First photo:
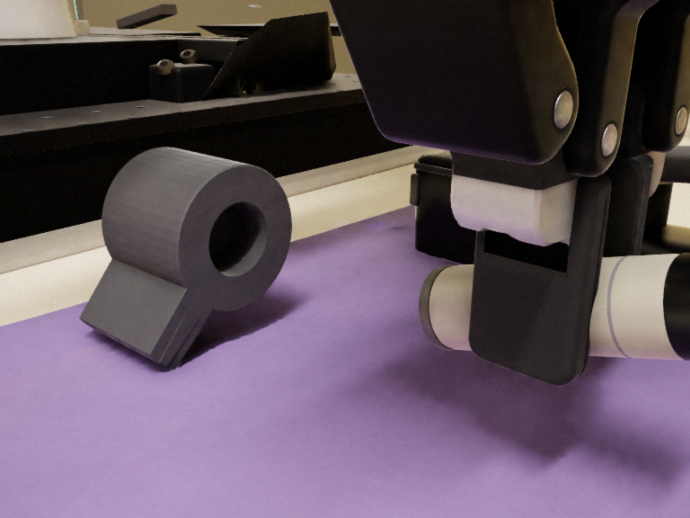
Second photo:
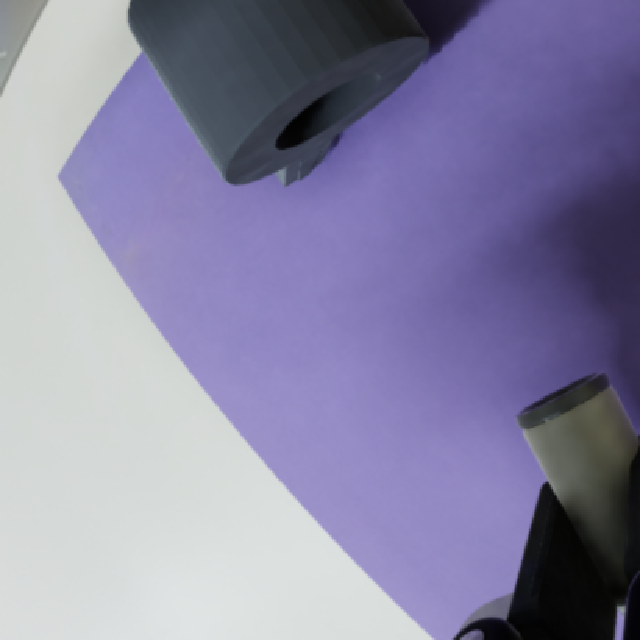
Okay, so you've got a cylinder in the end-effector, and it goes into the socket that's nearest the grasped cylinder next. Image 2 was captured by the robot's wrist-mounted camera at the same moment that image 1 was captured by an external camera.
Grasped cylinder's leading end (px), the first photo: [444, 307]
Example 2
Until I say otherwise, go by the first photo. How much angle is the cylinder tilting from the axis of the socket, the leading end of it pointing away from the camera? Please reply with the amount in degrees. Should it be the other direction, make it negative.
8
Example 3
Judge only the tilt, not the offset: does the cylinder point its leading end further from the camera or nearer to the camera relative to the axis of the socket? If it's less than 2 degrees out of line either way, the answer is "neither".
Further
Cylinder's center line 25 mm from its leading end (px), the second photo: [622, 514]
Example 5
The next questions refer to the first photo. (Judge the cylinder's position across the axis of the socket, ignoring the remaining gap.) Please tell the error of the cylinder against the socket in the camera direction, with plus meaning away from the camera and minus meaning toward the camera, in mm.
+5.4 mm
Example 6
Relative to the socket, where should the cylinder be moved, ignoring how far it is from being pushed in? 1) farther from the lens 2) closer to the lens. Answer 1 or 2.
2
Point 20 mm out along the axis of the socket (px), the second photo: [393, 208]
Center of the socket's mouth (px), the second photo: [327, 111]
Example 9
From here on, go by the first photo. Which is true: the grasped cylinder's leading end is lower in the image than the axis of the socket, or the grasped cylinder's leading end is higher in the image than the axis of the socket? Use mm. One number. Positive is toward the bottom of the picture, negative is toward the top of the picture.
0.5
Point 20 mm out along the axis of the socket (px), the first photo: [292, 256]
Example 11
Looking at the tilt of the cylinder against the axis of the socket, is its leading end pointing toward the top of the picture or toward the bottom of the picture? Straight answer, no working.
Down
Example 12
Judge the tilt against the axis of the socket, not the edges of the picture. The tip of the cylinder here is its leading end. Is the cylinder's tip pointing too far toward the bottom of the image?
Yes
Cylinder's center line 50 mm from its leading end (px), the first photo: [678, 306]
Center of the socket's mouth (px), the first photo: [239, 239]
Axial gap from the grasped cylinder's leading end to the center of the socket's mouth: 62.3 mm
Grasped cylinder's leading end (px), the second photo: [559, 392]
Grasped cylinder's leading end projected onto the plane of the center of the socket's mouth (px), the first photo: [252, 245]
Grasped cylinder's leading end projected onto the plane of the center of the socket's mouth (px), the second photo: [355, 93]
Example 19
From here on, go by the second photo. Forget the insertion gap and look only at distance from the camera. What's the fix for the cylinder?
Move it toward the camera.
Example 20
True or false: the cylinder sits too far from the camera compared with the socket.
True
